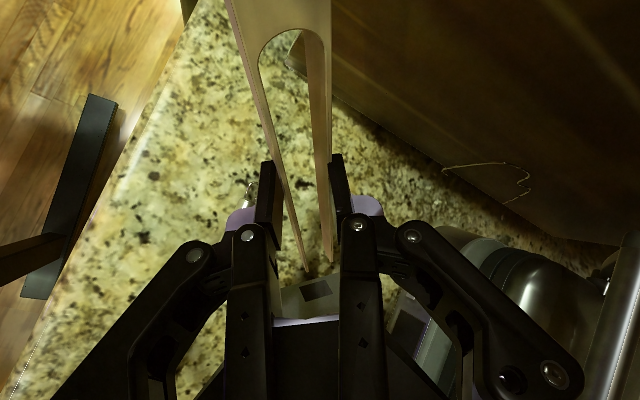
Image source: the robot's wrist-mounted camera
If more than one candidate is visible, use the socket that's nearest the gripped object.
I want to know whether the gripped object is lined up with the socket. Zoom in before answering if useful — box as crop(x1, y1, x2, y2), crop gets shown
crop(200, 120, 410, 330)
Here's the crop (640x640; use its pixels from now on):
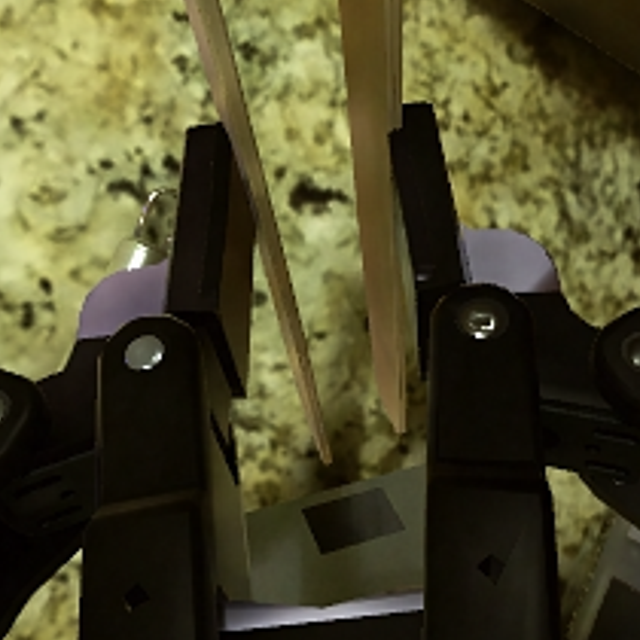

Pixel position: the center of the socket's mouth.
(352, 519)

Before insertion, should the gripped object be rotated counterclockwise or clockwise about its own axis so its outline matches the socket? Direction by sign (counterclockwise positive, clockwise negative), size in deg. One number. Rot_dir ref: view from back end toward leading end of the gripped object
-0.5

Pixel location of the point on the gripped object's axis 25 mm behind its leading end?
(350, 392)

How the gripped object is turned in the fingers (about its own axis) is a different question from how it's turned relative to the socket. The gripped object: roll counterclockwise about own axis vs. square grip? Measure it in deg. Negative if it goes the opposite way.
+18.2

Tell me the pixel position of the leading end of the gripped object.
(355, 424)

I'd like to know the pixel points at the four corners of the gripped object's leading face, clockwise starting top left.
(305, 416), (384, 384), (406, 433), (325, 467)

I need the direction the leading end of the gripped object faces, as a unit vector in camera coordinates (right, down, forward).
[0.04, 0.52, 0.85]

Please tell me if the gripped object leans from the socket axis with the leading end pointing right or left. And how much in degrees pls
2.4° right

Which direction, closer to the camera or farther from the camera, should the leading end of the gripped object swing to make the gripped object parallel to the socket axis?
Closer

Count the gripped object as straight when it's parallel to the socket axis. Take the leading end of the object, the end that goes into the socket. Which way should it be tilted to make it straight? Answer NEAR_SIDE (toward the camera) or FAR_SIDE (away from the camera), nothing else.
NEAR_SIDE

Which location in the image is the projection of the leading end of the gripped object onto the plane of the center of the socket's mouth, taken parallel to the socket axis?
(359, 520)

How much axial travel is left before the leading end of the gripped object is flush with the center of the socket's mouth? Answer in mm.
35.6 mm
